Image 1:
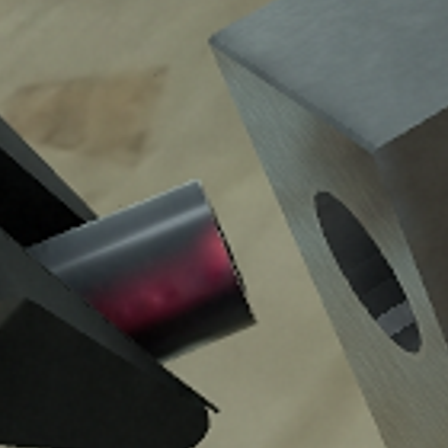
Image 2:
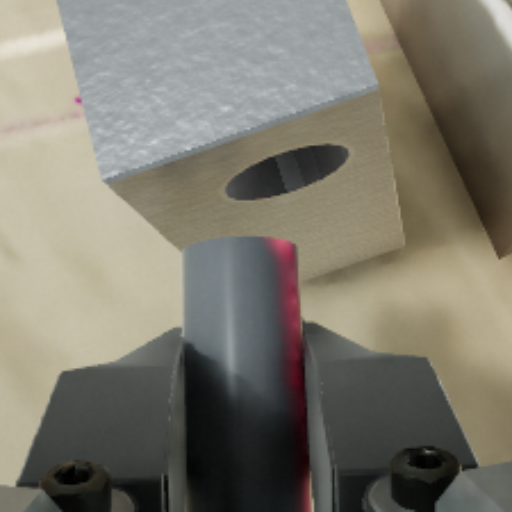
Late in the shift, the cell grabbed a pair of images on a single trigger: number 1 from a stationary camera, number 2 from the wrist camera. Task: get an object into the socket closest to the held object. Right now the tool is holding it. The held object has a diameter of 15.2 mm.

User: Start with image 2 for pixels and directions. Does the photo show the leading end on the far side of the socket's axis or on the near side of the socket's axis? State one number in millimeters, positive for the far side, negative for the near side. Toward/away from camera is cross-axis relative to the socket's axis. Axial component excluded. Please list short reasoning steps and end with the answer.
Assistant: Image 2: leading end at [239, 251], socket at [287, 173]
Image 1: leading end at [229, 251], socket at [366, 272]
Let g be the gap along the axis, d the offset away from image 2's camera, and s the offset to the right in image 2
s ≈ -9.3 mm
In image 2 it looks 7.7 mm out along the axis: 0.95 g + 0.3 d + 0.01 s = 7.7
In image 1 it looks -8.8 mm across the axis (down is positive): 0.78 d + 0.62 s = -8.8
Solving: g = 9.4 mm, d = -3.9 mm
Final answer: -3.9
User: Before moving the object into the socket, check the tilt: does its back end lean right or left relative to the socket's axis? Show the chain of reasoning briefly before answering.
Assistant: Leading end at [239, 251]
30 mm back along its center line: [247, 497]
If it were straight, that would be at [309, 485]
The difference has a component of 63.0 px left
At about 8.34 px/mm, that's 63.0 / 8.34 = 7.6 mm
Its back end leans asin(7.6 / 30) = 15° that way, so its leading end points right
Final answer: Left
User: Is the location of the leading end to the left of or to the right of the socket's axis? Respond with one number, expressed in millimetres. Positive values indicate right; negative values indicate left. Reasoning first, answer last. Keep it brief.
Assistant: Leading end at [239, 251], socket at [287, 173]
Gap along the axis ≈ 9.4 mm
Pushed straight in, it lands at [220, 185]
Its miss has a component of 68.0 px left
Scale that way ≈ 7.28 px/mm
Offset = 68.0 / 7.28 = 9.3 mm
Final answer: -9.3
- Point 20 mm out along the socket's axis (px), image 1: [187, 382]
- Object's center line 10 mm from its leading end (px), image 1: [133, 290]
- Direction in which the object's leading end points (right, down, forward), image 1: [0.92, -0.38, 0.04]
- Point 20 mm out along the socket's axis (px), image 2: [333, 311]
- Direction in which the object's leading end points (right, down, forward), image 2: [-0.04, -0.91, 0.41]
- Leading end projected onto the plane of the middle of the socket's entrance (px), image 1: [310, 203]
